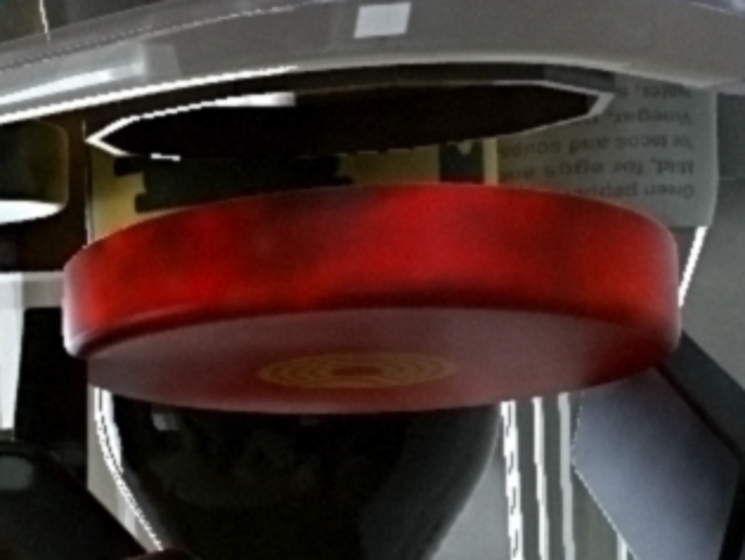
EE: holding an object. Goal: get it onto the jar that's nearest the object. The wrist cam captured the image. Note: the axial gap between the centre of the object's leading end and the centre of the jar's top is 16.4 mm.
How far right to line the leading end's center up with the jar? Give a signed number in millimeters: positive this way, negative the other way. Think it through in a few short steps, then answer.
Leading end at (353, 273), jar at (340, 130)
Gap along the axis ≈ 16.4 mm
Pushed straight on, it lands at (347, 124)
Its miss has a component of 7.4 px right
Scale that way ≈ 9.26 px/mm
Offset = 7.4 / 9.26 = 0.8 mm
Final answer: -0.8
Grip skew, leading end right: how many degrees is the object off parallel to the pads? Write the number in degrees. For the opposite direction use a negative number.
0
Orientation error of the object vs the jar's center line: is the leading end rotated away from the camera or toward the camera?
away
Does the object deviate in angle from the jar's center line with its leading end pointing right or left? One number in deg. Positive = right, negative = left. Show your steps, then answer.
Leading end at (353, 273)
10 mm back along its center line: (356, 362)
If it were straight, that would be at (356, 364)
The difference has a component of 0.4 px left
At about 9.42 px/mm, that's 0.4 / 9.42 = 0.0 mm
Its back end leans asin(0.0 / 10) = 0° that way
Final answer: 0
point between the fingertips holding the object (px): (320, 365)
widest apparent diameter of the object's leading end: 614 px
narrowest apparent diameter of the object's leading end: 150 px
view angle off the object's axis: 76°
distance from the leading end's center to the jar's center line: 4.8 mm
